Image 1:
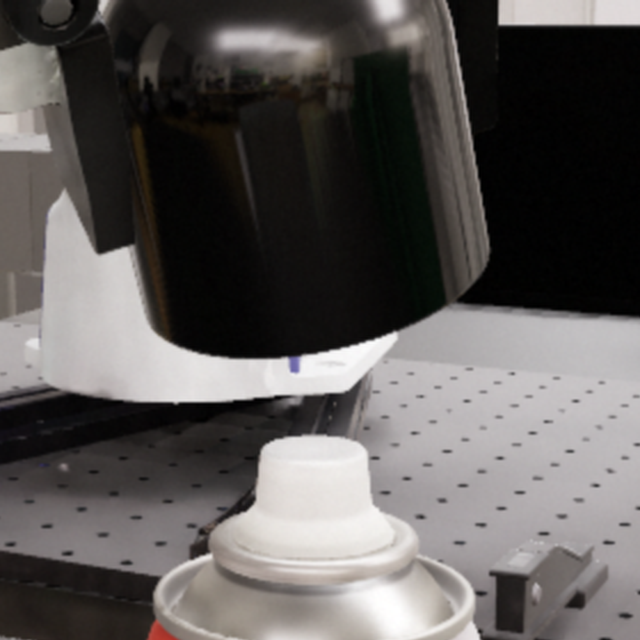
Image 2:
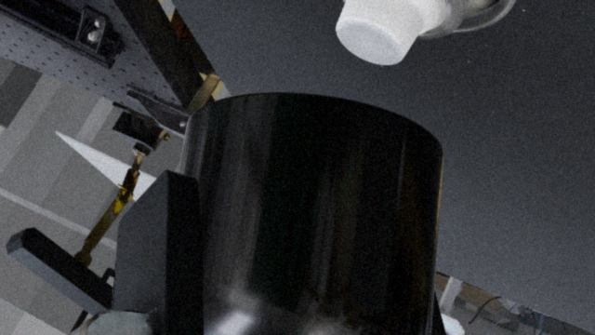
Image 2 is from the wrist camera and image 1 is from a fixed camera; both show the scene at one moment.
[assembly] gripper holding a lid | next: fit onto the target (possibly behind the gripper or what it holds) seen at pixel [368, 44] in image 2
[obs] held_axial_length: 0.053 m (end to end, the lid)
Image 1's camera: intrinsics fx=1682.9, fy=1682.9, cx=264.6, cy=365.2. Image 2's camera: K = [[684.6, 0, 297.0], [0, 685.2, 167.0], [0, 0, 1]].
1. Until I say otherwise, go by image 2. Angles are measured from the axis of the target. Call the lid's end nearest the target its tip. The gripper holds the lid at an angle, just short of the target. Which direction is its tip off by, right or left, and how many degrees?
Left, 19 degrees
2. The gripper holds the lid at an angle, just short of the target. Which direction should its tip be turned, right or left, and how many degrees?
Right, 19 degrees
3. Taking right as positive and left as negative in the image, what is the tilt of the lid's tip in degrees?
-19°
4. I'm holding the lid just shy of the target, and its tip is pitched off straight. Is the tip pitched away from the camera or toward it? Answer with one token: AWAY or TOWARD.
AWAY
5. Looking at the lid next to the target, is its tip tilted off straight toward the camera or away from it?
Its tip is tilted off away from the camera.
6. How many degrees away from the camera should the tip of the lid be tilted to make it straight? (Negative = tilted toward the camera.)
-3°
